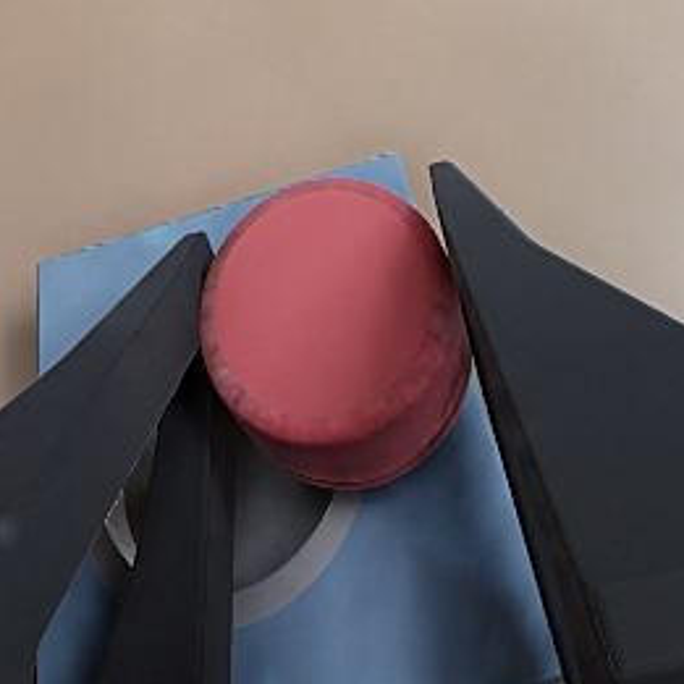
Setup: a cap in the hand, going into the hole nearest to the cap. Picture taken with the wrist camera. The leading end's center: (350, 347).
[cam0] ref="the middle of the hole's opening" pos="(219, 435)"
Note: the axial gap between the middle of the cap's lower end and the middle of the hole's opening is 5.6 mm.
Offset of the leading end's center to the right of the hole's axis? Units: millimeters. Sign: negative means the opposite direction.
19
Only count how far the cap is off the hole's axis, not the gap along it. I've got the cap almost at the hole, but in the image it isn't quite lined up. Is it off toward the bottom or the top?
top
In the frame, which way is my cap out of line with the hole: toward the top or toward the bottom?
top
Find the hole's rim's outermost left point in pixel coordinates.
(98, 441)
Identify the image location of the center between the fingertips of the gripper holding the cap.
(327, 236)
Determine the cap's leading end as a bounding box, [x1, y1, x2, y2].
[233, 229, 473, 490]
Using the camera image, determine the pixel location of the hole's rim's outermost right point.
(345, 430)
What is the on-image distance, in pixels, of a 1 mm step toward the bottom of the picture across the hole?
8.6
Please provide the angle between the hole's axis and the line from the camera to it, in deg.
21°
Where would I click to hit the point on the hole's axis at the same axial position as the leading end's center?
(208, 424)
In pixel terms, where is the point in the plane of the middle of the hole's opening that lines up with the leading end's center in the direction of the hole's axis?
(356, 361)
